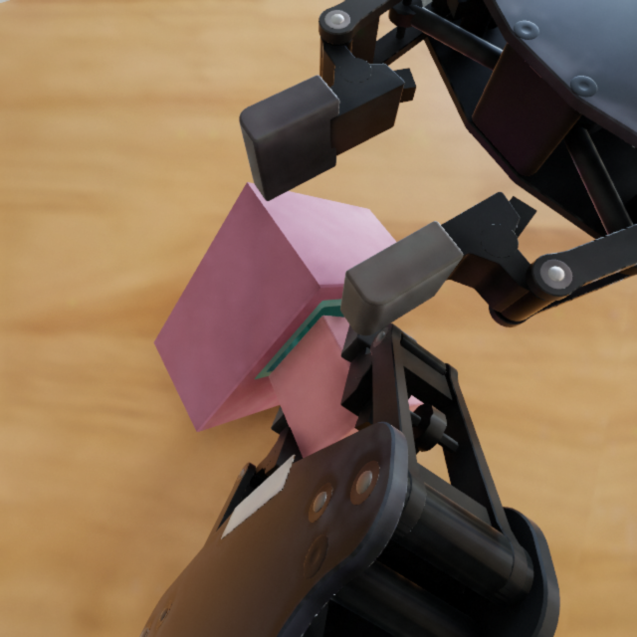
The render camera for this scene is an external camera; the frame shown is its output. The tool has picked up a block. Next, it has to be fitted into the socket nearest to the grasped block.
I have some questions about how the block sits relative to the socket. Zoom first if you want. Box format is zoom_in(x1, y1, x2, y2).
zoom_in(180, 210, 430, 460)
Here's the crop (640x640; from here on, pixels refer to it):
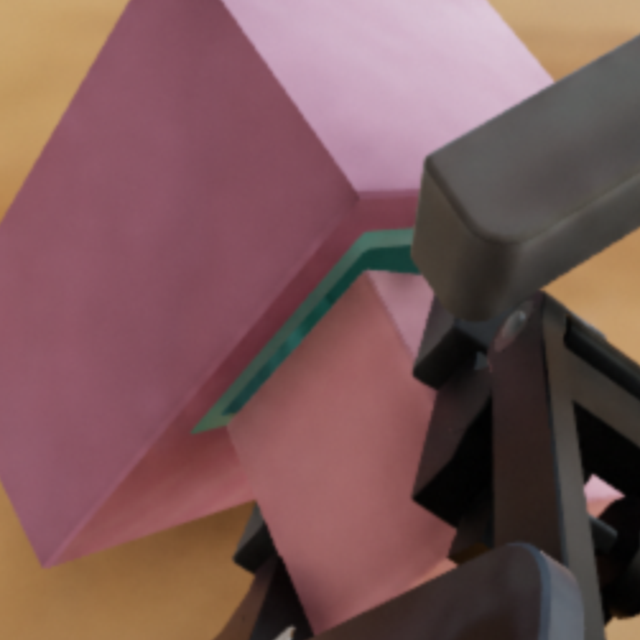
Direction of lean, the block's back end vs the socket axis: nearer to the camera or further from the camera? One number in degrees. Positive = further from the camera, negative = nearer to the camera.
-9
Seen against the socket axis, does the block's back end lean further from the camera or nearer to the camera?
nearer
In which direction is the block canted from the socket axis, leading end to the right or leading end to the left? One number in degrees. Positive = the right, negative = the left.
+6
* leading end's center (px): [381, 353]
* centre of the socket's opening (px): [374, 323]
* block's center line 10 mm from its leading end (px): [417, 420]
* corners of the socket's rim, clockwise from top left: [366, 249], [522, 234], [380, 377], [218, 416]
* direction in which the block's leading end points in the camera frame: [-0.41, -0.77, 0.49]
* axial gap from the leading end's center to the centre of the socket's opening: 4.6 mm
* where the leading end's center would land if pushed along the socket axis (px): [362, 324]
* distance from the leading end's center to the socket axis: 2.7 mm
